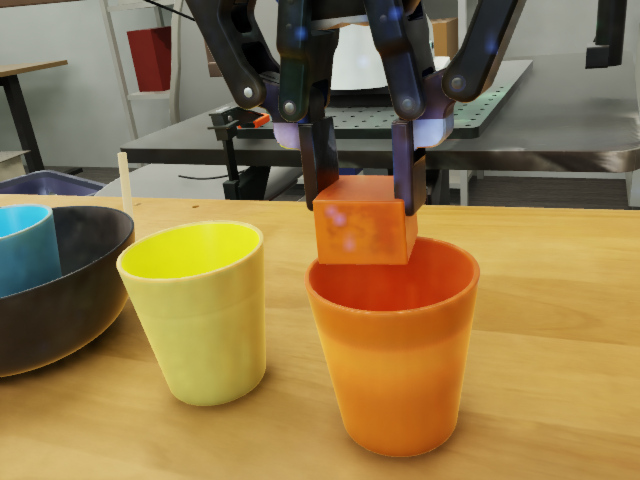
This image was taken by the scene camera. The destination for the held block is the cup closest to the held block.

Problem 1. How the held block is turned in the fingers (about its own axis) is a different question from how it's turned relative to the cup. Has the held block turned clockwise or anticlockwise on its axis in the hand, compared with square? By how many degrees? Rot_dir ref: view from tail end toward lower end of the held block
anticlockwise, 9.8°
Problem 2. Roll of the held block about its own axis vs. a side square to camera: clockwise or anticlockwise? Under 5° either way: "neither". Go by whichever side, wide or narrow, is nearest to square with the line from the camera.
clockwise
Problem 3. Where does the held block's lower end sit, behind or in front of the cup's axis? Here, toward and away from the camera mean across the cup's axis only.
in front
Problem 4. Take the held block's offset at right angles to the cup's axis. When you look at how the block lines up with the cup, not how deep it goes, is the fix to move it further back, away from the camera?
Yes
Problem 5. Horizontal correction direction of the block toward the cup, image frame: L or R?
R
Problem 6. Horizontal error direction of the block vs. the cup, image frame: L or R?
L
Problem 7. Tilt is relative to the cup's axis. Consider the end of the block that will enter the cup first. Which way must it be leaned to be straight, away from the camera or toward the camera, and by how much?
Away from the camera, 1.6°
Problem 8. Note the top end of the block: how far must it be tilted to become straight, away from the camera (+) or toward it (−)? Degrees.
-1.6°
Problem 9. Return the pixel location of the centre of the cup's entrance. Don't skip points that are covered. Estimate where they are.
(390, 269)
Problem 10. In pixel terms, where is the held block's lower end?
(370, 248)
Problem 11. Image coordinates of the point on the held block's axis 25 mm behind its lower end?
(366, 193)
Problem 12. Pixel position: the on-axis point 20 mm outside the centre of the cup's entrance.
(387, 228)
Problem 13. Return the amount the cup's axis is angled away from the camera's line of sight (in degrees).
64.1°
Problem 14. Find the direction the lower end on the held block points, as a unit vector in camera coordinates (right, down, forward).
[0.10, 0.93, 0.36]
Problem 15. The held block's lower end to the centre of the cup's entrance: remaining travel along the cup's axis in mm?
12.4 mm
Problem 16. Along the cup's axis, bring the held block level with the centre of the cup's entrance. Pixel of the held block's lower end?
(372, 273)
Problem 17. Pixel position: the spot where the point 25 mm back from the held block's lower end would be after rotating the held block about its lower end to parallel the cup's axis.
(366, 193)
